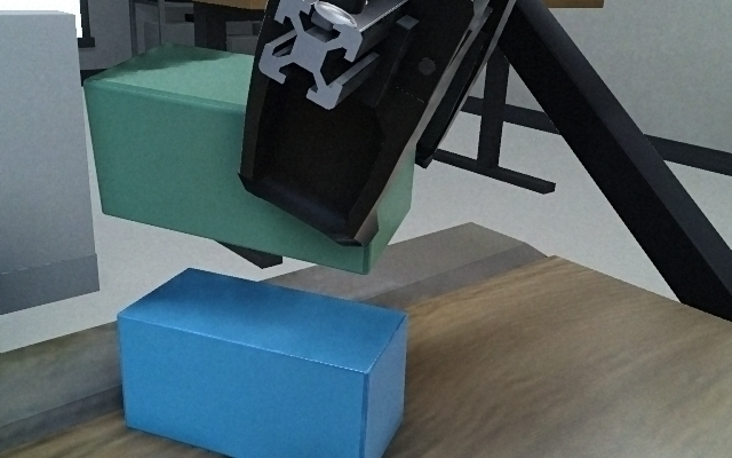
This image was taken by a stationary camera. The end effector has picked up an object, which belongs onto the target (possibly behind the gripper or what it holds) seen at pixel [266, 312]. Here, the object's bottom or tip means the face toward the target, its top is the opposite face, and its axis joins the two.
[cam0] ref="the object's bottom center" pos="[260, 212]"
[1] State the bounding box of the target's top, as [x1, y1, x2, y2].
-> [113, 265, 412, 374]
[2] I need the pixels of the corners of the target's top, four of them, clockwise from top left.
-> [113, 313], [188, 265], [412, 311], [367, 374]
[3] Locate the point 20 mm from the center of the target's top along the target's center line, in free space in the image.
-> [266, 230]
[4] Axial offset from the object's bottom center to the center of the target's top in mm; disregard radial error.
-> 23.3 mm
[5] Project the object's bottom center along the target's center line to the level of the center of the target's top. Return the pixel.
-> [260, 307]
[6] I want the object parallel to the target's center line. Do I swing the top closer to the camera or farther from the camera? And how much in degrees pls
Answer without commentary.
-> farther, 10 degrees
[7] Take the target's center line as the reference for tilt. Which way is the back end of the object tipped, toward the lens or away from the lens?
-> Toward the lens
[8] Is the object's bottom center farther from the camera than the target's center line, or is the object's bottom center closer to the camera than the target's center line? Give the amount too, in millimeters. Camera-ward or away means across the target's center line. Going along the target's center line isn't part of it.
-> farther, 2.6 mm
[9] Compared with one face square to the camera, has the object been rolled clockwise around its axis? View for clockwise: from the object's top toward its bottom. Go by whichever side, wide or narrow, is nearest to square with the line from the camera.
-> yes
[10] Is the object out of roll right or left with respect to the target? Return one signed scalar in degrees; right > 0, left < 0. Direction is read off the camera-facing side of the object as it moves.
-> 2
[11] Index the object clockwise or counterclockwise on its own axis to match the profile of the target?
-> clockwise
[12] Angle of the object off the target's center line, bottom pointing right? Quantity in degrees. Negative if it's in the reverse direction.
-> 1
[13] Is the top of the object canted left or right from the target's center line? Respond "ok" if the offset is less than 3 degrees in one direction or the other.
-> ok
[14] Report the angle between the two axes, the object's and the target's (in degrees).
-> 10 degrees
